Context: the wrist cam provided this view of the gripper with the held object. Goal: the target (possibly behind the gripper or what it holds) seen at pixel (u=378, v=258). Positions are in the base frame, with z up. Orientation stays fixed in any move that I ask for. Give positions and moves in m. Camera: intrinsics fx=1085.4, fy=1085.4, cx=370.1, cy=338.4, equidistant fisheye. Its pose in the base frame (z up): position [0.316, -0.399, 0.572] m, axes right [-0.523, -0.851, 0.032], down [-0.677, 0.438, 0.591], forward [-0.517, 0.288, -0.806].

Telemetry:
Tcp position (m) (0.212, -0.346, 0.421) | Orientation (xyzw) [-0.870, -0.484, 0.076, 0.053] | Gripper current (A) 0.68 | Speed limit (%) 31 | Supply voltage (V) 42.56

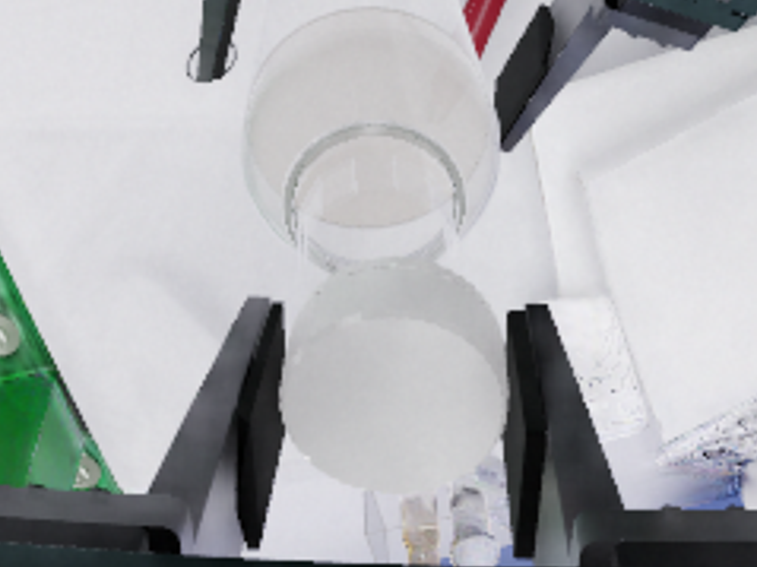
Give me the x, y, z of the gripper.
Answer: (0.212, -0.346, 0.421)
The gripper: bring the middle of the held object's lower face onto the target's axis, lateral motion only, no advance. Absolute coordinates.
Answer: (0.213, -0.344, 0.421)
